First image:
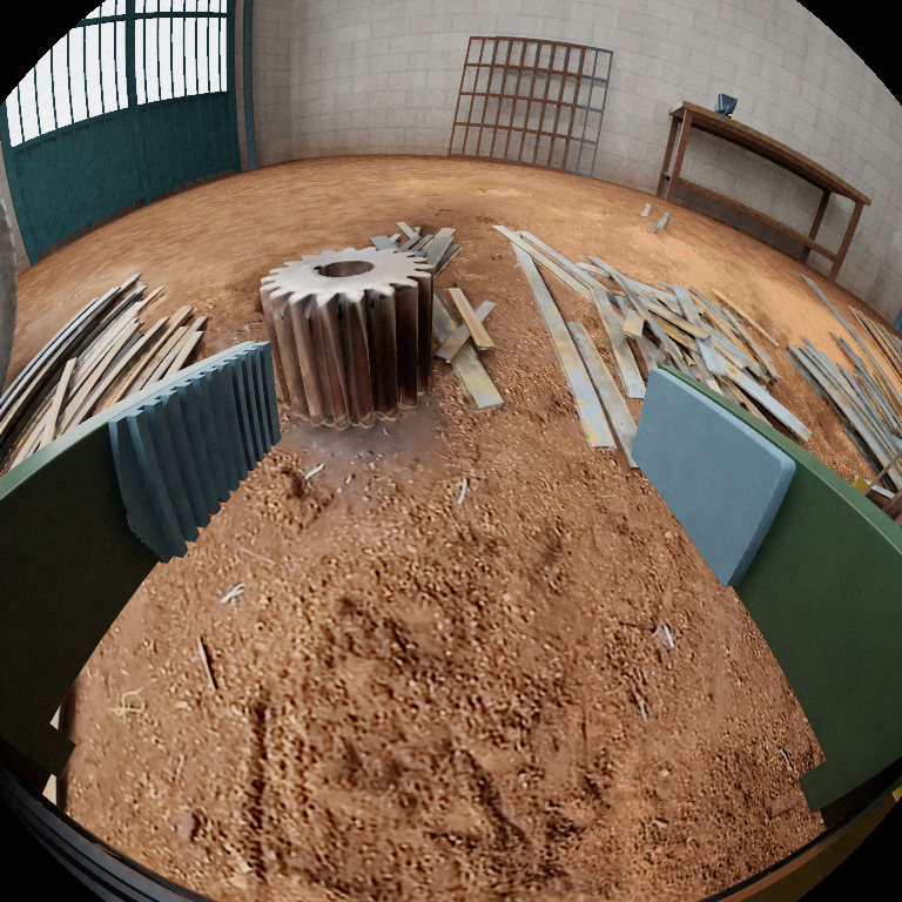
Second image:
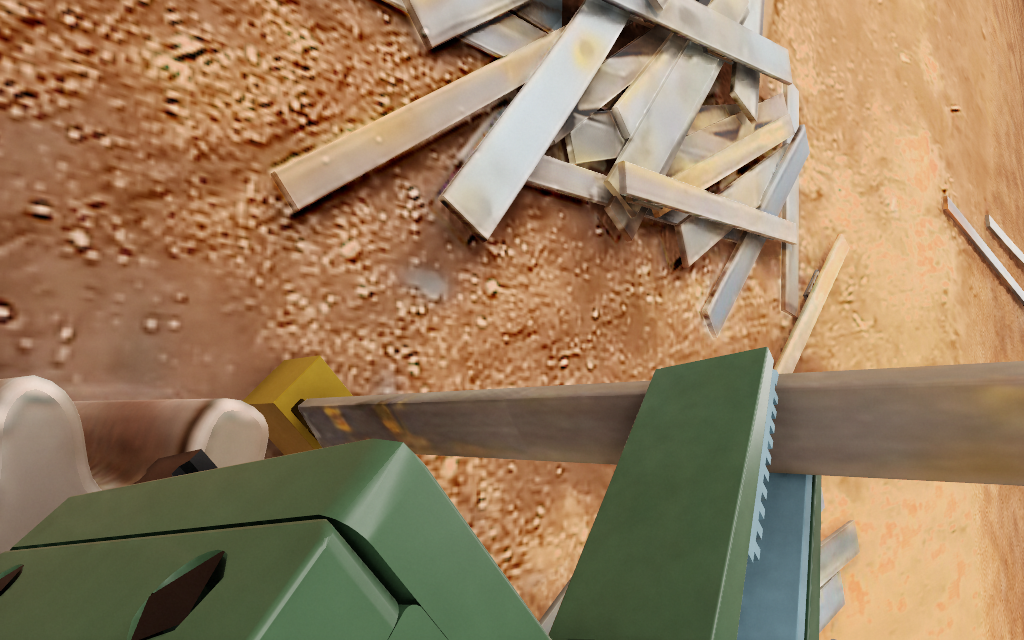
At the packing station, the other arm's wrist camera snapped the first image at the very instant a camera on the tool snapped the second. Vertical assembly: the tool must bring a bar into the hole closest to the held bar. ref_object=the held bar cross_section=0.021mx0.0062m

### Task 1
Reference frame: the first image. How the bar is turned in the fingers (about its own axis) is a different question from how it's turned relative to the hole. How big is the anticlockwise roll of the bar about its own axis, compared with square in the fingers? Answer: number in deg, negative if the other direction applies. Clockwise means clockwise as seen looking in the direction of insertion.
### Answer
-6
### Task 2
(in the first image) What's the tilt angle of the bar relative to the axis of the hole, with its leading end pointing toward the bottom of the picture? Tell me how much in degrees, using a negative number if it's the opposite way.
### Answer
-1
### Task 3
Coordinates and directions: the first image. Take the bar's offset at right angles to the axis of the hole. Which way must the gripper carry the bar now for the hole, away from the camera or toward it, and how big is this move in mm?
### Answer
Toward the camera, 1 mm.
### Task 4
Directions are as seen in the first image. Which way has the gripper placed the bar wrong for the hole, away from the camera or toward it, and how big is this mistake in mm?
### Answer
Away from the camera, 1 mm.
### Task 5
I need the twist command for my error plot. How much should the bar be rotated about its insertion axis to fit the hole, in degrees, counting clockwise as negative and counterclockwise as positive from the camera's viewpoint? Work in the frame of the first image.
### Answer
10°
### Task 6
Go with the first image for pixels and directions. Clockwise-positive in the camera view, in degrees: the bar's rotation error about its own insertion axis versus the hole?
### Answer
10°
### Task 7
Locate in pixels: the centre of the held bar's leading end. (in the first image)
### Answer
[864, 492]
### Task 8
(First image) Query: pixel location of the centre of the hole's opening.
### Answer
[863, 493]
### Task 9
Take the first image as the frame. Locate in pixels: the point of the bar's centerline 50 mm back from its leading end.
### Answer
[884, 471]
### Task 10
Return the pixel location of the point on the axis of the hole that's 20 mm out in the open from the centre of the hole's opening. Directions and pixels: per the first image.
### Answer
[871, 485]
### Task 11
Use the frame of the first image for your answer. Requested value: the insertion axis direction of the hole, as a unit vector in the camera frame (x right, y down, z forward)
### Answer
[-0.06, 0.68, 0.73]
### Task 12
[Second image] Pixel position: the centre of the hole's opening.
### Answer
[313, 423]
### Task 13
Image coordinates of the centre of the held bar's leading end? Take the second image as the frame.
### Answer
[316, 424]
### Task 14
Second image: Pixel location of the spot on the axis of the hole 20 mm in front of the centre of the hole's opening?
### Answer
[340, 423]
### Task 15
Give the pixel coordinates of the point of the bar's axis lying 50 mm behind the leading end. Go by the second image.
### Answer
[390, 424]
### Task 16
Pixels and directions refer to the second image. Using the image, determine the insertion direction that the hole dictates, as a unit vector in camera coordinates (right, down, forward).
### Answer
[-0.72, 0.11, 0.69]
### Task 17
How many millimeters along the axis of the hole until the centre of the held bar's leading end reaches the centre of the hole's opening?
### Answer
2 mm
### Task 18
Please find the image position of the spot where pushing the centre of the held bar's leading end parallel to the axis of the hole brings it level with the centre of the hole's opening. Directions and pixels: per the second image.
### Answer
[314, 424]
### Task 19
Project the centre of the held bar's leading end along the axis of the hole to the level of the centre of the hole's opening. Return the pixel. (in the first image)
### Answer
[863, 493]
